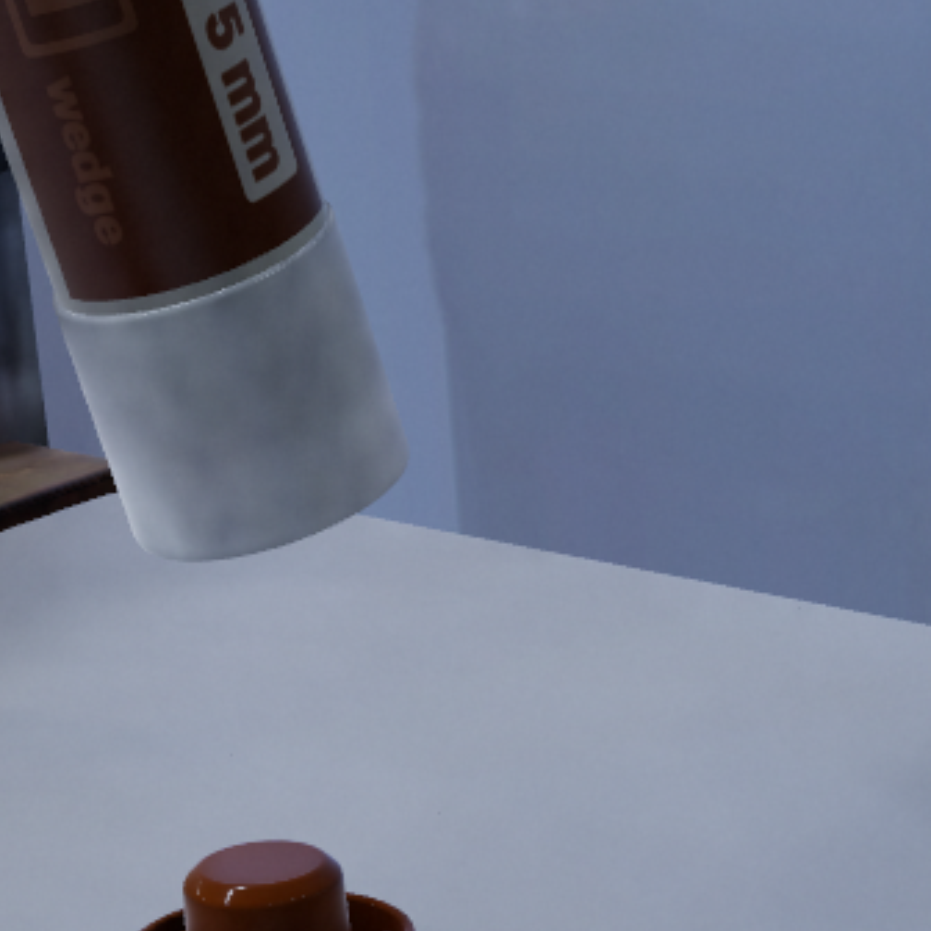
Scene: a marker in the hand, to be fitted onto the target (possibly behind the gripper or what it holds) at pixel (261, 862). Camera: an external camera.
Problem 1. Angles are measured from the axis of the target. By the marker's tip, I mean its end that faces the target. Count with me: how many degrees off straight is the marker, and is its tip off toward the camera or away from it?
6 degrees, away from the camera.

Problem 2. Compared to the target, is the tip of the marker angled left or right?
Right.

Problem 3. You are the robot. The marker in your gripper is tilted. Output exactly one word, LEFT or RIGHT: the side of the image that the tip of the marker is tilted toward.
RIGHT

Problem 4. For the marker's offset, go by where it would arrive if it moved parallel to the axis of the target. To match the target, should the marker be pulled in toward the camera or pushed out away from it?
Pulled in

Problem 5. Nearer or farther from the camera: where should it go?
nearer

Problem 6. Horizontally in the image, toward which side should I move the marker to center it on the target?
The left.
